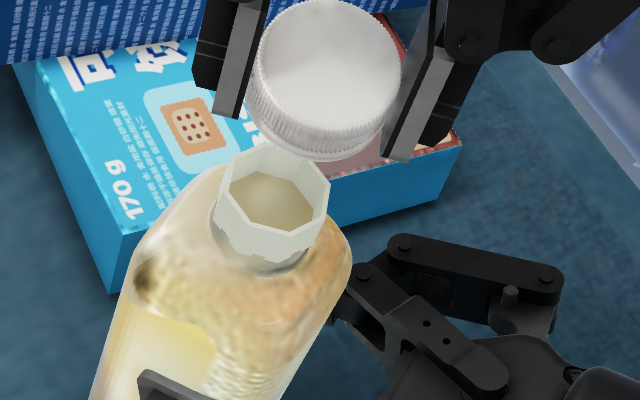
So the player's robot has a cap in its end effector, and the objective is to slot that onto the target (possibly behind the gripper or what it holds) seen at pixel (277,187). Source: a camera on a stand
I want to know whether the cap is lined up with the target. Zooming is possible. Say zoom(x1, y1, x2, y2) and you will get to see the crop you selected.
zoom(150, 0, 520, 370)
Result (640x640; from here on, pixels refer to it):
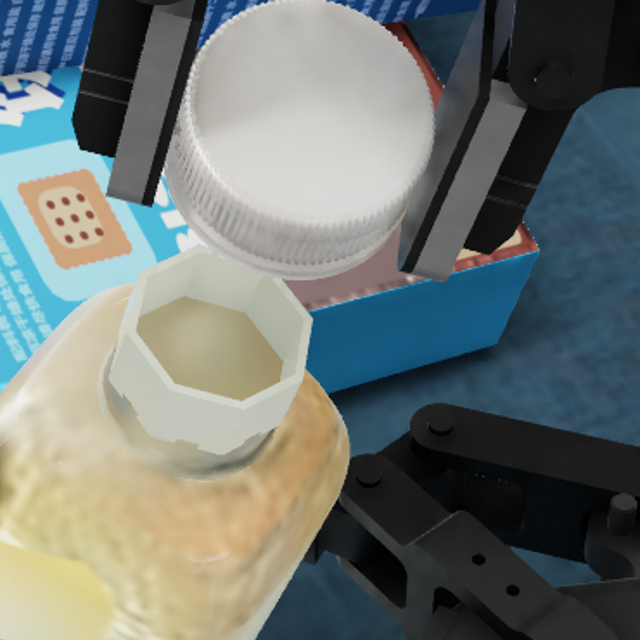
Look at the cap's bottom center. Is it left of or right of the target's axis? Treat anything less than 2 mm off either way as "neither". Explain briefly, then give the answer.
Bottom at (289, 161), target at (220, 325)
Gap along the axis ≈ 43.2 mm
Pushed straight on, it lands at (219, 323)
Its miss has a component of 1.0 px left
Scale that way ≈ 6.28 px/mm
Offset = 1.0 / 6.28 = 0.2 mm
So: neither
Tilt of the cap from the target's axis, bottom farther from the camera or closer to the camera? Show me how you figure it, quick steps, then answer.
If it were straight, the cap would be seen about 40° from end-on
It's seen about 27° from end-on
Its back end leans 40 - 27 = 13° closer to the camera, so its bottom points farther from the camera
So: Farther
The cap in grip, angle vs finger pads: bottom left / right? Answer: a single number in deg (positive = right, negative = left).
0
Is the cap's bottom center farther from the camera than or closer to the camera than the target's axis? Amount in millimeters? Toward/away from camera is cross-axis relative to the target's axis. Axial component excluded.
0.2 mm farther
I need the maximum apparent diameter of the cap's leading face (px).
254
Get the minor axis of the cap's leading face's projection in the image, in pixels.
226
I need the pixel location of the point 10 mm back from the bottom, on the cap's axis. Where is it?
(302, 132)
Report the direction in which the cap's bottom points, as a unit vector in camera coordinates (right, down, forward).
[-0.19, 0.34, 0.92]
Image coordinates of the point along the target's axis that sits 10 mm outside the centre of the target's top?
(234, 290)
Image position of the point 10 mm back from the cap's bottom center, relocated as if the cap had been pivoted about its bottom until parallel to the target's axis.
(307, 119)
